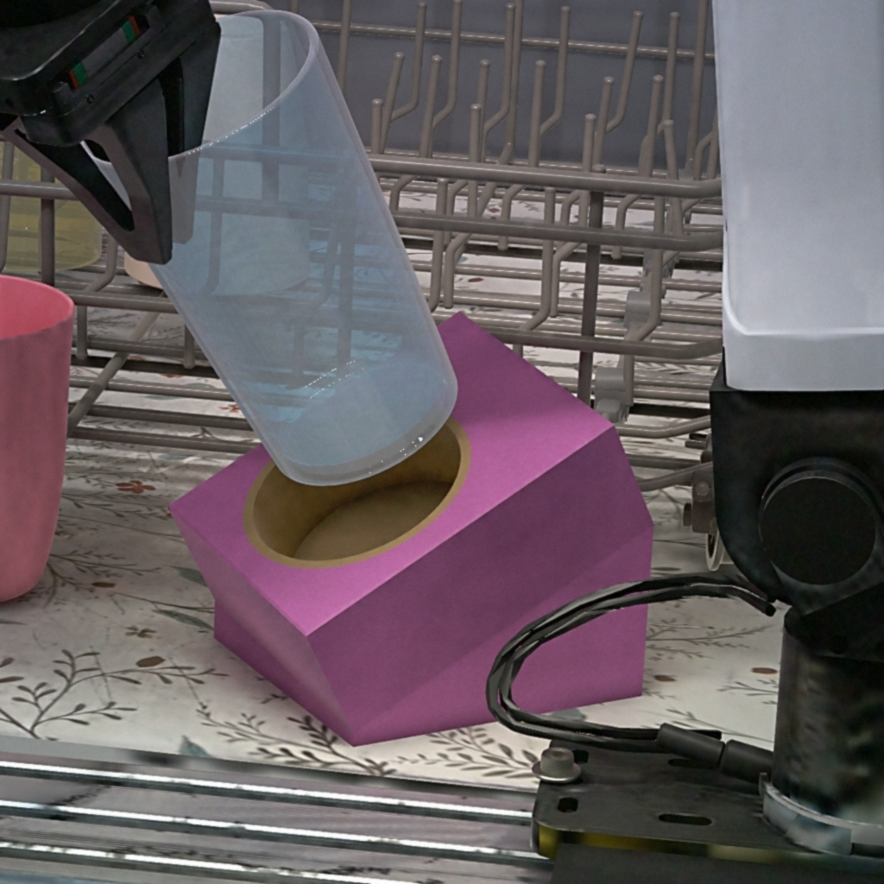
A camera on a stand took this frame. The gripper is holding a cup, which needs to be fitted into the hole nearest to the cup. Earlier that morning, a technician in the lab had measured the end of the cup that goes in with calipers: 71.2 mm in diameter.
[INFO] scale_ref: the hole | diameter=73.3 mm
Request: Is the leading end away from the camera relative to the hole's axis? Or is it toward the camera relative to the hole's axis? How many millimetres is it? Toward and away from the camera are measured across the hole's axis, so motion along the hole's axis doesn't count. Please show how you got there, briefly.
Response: Leading end at (367, 422), hole at (356, 483)
Gap along the axis ≈ 9.3 mm
Pushed straight in, it lands at (376, 442)
Its miss has a component of 28.8 px away from the camera
Scale that way ≈ 1.76 px/mm
Offset = 28.8 / 1.76 = 16.4 mm
Final answer: 16.4 mm away
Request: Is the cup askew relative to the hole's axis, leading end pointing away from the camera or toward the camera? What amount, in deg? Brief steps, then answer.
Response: Leading end at (367, 422)
50 mm back along its center line: (307, 305)
If it were straight, that would be at (315, 308)
The difference has a component of 6.1 px away from the camera
At about 1.69 px/mm, that's 6.1 / 1.69 = 3.6 mm
Its tail end leans asin(3.6 / 50) = 4° that way, so its leading end points toward the camera
Final answer: 4 degrees toward
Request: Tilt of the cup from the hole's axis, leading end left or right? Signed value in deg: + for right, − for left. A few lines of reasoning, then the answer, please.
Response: Leading end at (367, 422)
50 mm back along its center line: (307, 305)
If it were straight, that would be at (315, 308)
The difference has a component of 6.1 px left
At about 3.07 px/mm, that's 6.1 / 3.07 = 2.0 mm
Its tail end leans asin(2.0 / 50) = 2° that way, so its leading end points right
Final answer: +2
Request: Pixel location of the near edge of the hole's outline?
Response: (383, 545)
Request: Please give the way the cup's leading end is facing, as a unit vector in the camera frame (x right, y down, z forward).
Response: [0.38, 0.76, 0.53]
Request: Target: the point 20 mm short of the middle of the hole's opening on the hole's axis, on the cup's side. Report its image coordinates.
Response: (335, 439)
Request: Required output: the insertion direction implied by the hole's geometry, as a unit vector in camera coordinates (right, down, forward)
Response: [0.32, 0.74, 0.59]
